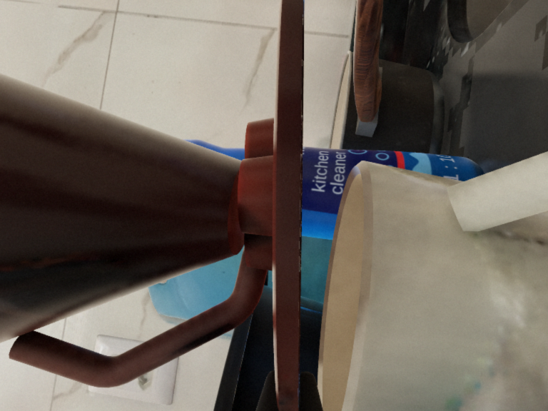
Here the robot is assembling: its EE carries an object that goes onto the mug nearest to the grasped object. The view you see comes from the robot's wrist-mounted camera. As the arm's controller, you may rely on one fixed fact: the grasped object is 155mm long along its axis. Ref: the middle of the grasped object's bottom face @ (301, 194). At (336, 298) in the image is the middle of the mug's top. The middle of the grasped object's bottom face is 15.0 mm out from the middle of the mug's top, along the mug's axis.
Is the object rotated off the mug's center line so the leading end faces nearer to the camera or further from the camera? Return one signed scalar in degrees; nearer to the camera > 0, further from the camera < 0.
1
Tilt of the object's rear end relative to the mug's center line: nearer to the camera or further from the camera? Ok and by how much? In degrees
Further, 1°
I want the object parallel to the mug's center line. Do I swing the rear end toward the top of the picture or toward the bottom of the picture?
Up
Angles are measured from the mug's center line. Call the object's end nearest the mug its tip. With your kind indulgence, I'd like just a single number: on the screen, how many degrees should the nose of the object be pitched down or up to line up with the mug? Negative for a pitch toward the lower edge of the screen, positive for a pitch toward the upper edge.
-7°
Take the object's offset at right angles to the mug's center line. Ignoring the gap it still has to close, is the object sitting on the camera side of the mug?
No
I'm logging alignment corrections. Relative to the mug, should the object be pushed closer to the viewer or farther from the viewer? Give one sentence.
It should be pushed closer to the viewer.
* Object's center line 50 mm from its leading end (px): (154, 192)
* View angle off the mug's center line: 83°
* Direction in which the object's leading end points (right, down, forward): [1.00, 0.01, -0.07]
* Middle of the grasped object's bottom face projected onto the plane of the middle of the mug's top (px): (347, 200)
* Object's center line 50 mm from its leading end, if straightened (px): (155, 175)
